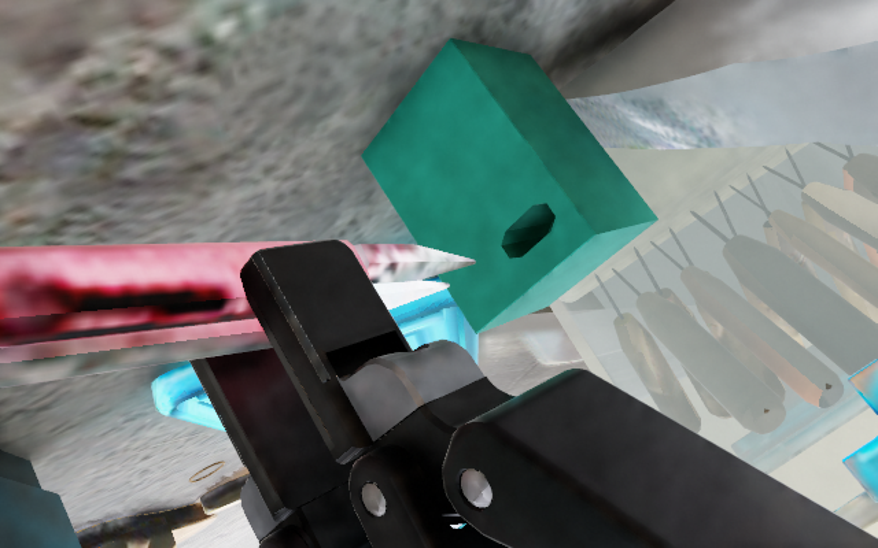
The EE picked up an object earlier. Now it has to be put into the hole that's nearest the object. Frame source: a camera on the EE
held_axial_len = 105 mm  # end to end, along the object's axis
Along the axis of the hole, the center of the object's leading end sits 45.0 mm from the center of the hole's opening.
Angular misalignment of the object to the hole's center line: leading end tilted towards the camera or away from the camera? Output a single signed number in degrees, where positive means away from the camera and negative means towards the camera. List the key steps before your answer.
If it were straight, the object would be seen about 38° from end-on
It's seen about 40° from end-on
Its back end leans 40 - 38 = 2° away from the camera, so its leading end points towards the camera
Answer: -2

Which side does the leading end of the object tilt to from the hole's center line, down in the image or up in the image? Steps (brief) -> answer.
Leading end at [461, 273]
50 mm back along its center line: [299, 286]
If it were straight, that would be at [309, 312]
The difference has a component of 28.1 px up in the image
At about 5.04 px/mm, that's 28.1 / 5.04 = 5.6 mm
Its back end leans asin(5.6 / 50) = 6° that way, so its leading end points down in the image
Answer: Down

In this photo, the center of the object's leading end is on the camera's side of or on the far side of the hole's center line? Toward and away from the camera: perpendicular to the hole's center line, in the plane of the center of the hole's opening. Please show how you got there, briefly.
Leading end at [461, 273], hole at [527, 231]
Gap along the axis ≈ 45.0 mm
Pushed straight in, it lands at [547, 251]
Its miss has a component of 15.3 px towards the camera
Scale that way ≈ 2.78 px/mm
Offset = 15.3 / 2.78 = 5.5 mm
Answer: Camera's side

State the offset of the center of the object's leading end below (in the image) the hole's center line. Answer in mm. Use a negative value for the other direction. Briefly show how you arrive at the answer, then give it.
Leading end at [461, 273], hole at [527, 231]
Gap along the axis ≈ 45.0 mm
Pushed straight in, it lands at [547, 251]
Its miss has a component of 24.1 px down in the image
Scale that way ≈ 3.19 px/mm
Offset = 24.1 / 3.19 = 7.6 mm
Answer: 7.6
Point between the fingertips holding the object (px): [264, 295]
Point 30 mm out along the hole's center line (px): [472, 242]
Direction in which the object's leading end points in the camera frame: [0.67, -0.05, 0.74]
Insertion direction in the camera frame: [0.62, -0.15, 0.77]
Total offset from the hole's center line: 9.3 mm
